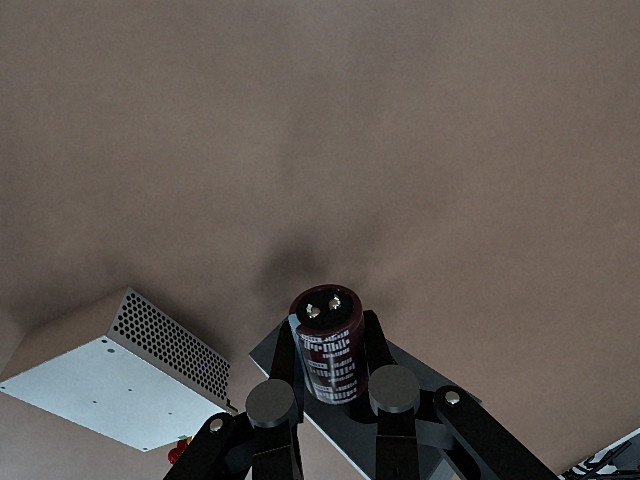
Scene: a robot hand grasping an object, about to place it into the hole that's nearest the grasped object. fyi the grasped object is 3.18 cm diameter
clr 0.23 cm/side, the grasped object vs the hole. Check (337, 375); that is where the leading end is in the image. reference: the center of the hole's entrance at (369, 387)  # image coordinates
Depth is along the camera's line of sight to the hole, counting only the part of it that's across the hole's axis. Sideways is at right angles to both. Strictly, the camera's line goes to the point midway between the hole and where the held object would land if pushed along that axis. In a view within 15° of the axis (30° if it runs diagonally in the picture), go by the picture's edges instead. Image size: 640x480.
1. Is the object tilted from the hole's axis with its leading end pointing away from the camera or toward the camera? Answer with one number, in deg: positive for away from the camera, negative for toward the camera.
-3

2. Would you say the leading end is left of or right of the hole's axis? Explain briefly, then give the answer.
Leading end at (337, 375), hole at (369, 387)
Gap along the axis ≈ 20.7 mm
Pushed straight in, it lands at (349, 394)
Its miss has a component of 21.4 px left
Scale that way ≈ 1.92 px/mm
Offset = 21.4 / 1.92 = 11.1 mm
Answer: left

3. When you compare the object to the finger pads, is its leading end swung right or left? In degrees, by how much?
0°

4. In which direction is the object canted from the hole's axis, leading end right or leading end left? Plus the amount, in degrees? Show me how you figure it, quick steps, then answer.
Leading end at (337, 375)
50 mm back along its center line: (323, 300)
If it were straight, that would be at (302, 316)
The difference has a component of 25.8 px right
At about 2.44 px/mm, that's 25.8 / 2.44 = 10.6 mm
Its tail end leans asin(10.6 / 50) = 12° that way, so its leading end points left
Answer: left, 12°

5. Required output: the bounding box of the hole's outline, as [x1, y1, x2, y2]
[336, 356, 404, 423]

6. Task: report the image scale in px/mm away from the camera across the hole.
1.8

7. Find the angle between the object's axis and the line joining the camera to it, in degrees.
37°
